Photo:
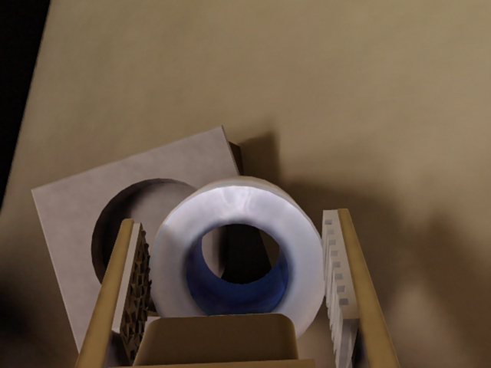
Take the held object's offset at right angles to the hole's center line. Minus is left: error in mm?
34 mm

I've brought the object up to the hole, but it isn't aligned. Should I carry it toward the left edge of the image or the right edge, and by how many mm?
The left edge, 34 mm

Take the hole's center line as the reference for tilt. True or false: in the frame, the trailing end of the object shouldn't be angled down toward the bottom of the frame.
True

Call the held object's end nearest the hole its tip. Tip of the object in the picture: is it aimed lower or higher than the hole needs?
higher

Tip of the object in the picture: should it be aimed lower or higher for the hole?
lower
